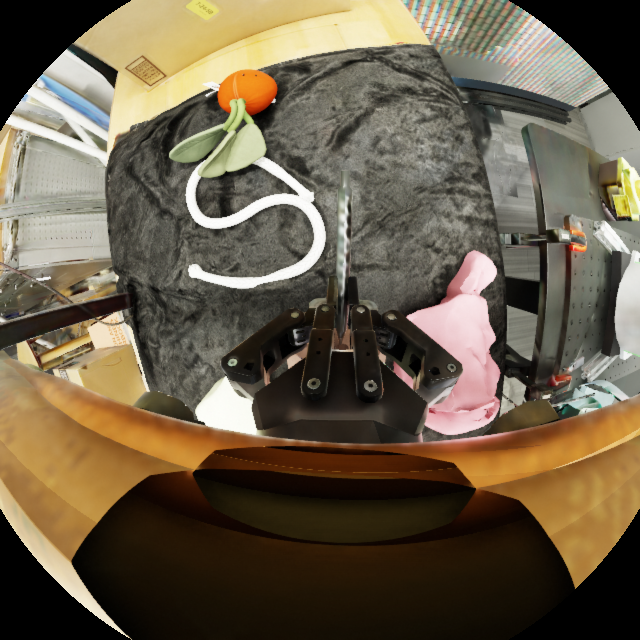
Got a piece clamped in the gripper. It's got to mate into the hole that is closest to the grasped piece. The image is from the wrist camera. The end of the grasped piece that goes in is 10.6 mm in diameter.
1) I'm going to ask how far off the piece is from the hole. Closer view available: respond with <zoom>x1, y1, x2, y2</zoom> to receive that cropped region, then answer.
<zoom>270, 280, 370, 380</zoom>
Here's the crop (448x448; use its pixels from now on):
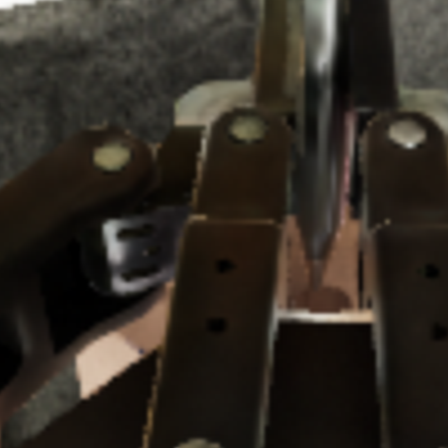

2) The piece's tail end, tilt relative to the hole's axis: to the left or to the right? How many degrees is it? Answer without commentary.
1.2° right

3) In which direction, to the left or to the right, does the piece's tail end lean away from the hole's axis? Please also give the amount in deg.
1.2° right

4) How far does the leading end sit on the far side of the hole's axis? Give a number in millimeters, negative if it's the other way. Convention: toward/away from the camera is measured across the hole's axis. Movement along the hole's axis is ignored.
2

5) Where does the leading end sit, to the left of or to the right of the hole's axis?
Left

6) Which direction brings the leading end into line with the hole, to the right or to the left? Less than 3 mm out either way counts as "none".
none
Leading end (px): (315,288)
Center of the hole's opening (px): (322,305)
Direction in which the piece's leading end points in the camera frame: [0.01, 0.81, 0.59]
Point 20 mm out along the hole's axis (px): (324,226)
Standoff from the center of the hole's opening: 3 mm
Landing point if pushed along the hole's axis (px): (314,298)
